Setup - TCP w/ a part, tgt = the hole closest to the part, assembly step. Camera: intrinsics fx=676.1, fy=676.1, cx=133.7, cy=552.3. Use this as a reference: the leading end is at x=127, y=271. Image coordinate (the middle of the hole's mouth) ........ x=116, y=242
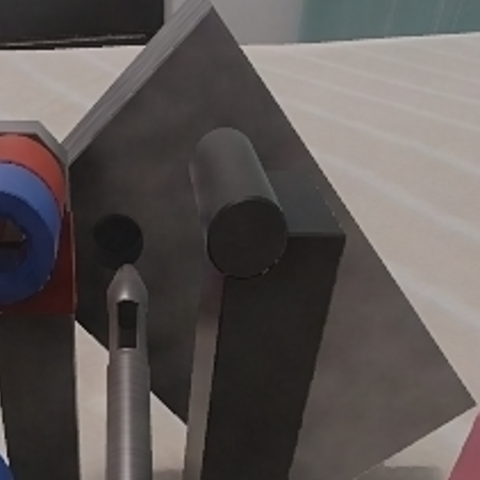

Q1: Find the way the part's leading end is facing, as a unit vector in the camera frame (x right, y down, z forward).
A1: [-0.01, -0.87, 0.49]
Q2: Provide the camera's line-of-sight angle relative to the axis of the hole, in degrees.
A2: 21
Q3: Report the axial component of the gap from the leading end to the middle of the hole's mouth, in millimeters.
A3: 16
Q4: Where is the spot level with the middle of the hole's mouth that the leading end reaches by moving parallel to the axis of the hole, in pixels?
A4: x=126, y=240
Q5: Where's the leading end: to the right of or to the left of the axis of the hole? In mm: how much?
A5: 2 mm right
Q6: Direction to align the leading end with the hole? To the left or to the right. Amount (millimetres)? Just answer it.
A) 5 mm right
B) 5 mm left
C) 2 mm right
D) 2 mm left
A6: D
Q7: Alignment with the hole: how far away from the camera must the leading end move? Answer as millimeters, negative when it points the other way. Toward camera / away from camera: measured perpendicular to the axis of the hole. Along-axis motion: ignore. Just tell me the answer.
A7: 1
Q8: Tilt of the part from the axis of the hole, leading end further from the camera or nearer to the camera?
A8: Nearer
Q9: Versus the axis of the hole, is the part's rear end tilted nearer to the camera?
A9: No
